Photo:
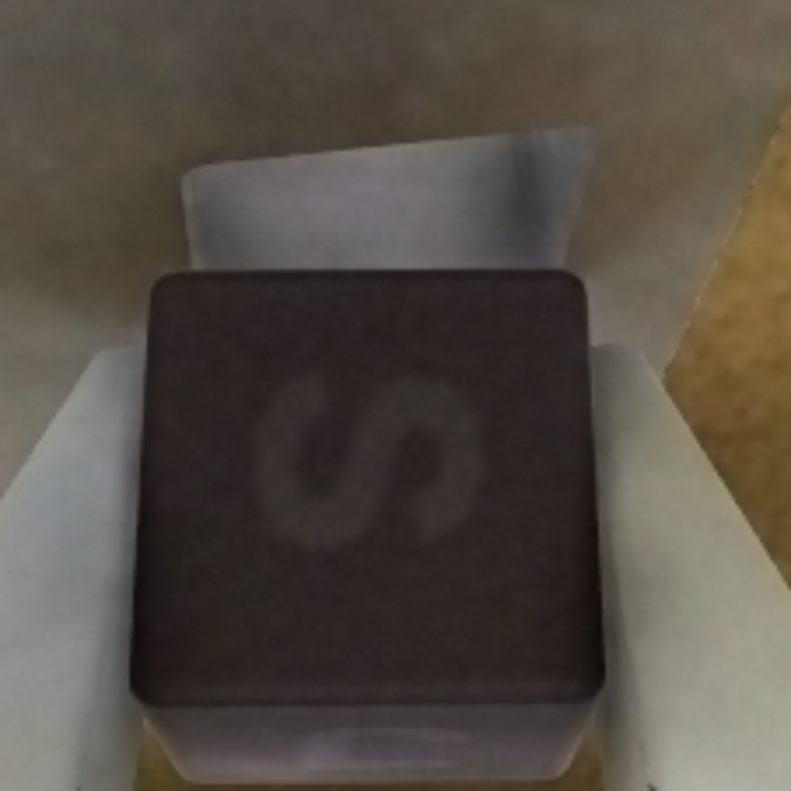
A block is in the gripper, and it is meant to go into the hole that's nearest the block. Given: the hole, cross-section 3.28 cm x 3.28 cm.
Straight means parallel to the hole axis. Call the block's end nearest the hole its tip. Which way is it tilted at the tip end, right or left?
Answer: right

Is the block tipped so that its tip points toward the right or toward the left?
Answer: Its tip points toward the right.

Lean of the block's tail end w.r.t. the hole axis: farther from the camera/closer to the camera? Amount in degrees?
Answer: closer, 1 degree

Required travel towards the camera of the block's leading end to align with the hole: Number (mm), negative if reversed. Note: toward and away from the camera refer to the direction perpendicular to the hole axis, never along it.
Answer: -5

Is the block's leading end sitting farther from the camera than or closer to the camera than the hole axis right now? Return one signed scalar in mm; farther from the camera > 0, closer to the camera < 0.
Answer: -5

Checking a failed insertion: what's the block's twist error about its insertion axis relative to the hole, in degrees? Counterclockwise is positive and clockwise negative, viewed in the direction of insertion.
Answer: 3°

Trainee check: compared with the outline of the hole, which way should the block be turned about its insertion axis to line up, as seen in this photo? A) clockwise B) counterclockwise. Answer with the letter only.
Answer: A

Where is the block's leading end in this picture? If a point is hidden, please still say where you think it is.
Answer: (371, 345)

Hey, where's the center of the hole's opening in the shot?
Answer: (385, 240)

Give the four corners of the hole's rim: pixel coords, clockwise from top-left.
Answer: (178, 167), (603, 123), (552, 300), (201, 340)

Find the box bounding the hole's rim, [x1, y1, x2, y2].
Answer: [178, 123, 603, 340]

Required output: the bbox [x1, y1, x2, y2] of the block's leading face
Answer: [148, 258, 587, 417]

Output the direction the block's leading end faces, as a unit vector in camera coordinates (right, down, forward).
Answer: [-0.01, -0.91, 0.40]

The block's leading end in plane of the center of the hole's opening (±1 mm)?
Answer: no

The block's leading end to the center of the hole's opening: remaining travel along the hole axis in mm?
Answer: 11 mm

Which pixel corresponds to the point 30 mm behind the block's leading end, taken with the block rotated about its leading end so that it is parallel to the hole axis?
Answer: (429, 719)

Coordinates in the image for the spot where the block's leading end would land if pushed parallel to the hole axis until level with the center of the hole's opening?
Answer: (352, 218)

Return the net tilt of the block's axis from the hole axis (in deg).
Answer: 8 degrees
